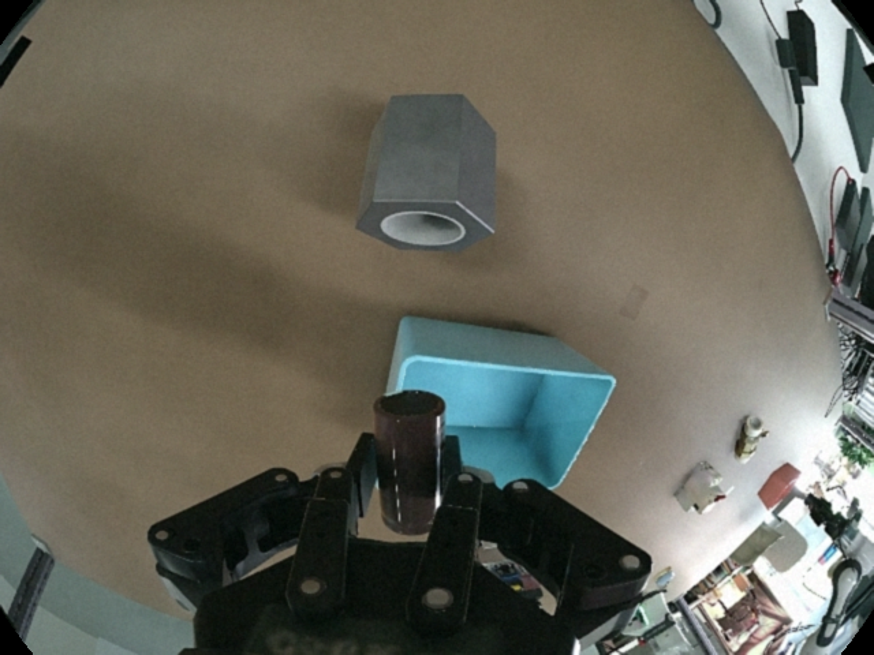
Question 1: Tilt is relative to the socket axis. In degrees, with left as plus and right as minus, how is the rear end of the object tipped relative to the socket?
-5°
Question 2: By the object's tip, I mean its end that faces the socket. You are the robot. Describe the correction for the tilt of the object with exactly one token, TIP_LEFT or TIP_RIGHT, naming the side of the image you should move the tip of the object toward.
TIP_RIGHT
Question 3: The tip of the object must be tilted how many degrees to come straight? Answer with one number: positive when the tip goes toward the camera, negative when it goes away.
-20°
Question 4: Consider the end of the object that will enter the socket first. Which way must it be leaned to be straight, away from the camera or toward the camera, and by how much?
Away from the camera, 20°
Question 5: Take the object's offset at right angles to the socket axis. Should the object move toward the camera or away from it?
toward
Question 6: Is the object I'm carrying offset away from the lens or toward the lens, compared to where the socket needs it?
It's offset away from the lens.
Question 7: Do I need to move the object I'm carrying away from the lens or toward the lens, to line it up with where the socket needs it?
I need to move it toward the lens.
